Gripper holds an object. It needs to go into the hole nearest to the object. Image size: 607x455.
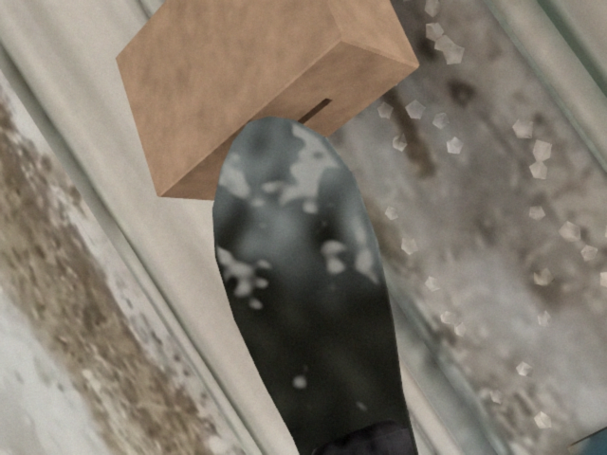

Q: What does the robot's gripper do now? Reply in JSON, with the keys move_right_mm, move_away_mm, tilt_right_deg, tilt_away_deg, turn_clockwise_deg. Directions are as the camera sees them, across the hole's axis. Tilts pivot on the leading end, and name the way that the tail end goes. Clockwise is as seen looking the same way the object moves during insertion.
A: {"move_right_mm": 4.5, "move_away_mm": 22.5, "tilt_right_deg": 2, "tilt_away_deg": 5, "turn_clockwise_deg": -11}

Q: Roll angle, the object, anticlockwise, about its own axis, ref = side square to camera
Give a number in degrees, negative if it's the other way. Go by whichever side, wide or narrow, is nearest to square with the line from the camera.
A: 29

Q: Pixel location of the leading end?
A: [250, 122]

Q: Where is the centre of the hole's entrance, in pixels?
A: [275, 142]

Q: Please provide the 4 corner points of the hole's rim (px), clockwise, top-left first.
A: [224, 180], [325, 98], [333, 100], [232, 181]

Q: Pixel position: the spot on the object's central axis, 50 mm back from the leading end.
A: [308, 302]

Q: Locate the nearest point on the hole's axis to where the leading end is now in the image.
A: [279, 152]

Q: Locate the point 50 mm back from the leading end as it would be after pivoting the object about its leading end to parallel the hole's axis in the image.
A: [316, 305]

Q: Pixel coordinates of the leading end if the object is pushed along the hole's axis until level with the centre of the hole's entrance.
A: [246, 111]
